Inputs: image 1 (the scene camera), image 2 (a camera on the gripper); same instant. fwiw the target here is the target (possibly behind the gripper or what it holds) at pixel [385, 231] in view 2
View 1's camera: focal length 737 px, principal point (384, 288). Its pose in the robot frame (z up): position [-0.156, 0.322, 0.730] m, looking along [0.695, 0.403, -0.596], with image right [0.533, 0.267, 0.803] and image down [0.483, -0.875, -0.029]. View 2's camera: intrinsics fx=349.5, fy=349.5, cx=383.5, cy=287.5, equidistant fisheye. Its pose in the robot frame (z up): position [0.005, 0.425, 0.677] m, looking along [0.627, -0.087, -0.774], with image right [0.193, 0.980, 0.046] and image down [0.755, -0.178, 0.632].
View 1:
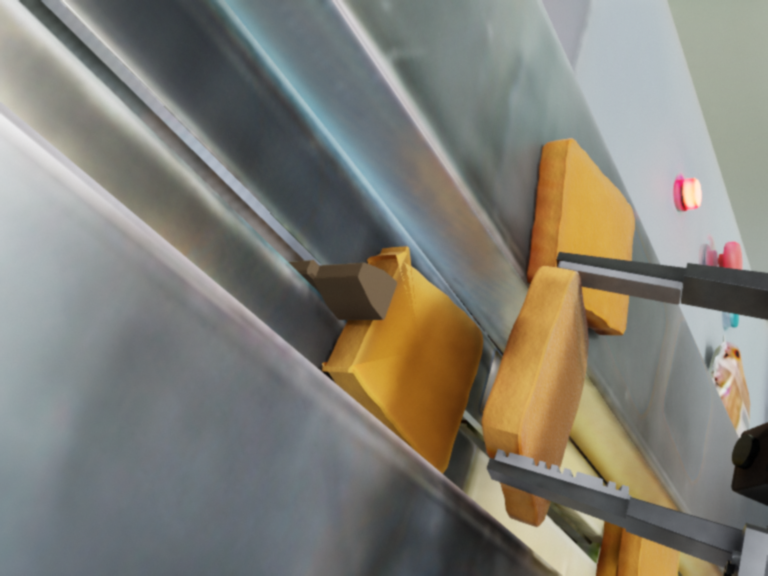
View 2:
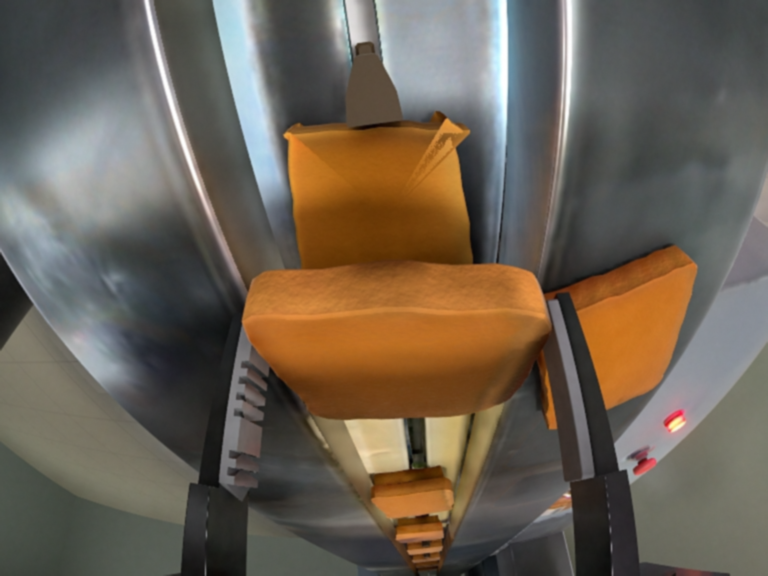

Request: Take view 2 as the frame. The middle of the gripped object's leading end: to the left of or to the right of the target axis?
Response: right
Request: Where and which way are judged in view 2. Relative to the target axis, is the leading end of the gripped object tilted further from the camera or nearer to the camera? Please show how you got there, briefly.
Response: If it were straight, the gripped object would be seen about 49° from end-on
It's seen about 66° from end-on
Its rear end leans 66 - 49 = 17° further from the camera, so its leading end points nearer to the camera
Answer: nearer
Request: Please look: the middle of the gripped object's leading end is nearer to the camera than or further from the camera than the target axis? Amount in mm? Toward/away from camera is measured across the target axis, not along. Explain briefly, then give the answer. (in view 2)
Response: View 2: leading end at (405, 347), target at (385, 231)
View 1: leading end at (526, 389), target at (426, 358)
Let g be the gap along the axis, d the offset away from view 2's camera, and s the offset to the right in view 2
s ≈ 2.4 mm
In view 2 it looks 38.1 mm out along the axis: 0.5 g + 0.87 d - 0.02 s = 38.1
In view 1 it looks 39.1 mm out along the axis: 0.84 g + 0.48 d + 0.26 s = 39.1
Solving: g = 30.9 mm, d = 26.1 mm
Answer: further, 26.1 mm
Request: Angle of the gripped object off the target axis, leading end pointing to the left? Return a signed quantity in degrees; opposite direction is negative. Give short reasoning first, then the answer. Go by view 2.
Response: Leading end at (405, 347)
10 mm back along its center line: (406, 376)
If it were straight, that would be at (408, 372)
The difference has a component of 2.2 px to the left
At about 3.21 px/mm, that's 2.2 / 3.21 = 0.7 mm
Its rear end leans asin(0.7 / 10) = 4° that way, so its leading end points to the right
Answer: -4
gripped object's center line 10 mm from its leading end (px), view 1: (551, 395)
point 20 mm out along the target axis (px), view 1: (471, 360)
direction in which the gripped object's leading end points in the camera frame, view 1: [-0.89, -0.18, 0.42]
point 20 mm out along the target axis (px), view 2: (388, 264)
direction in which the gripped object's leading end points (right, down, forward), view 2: [-0.01, -0.83, 0.56]
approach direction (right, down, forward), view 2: [-0.05, -0.63, 0.77]
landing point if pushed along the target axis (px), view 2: (398, 288)
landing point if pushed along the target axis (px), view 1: (458, 385)
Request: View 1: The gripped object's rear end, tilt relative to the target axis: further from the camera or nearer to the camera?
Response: further
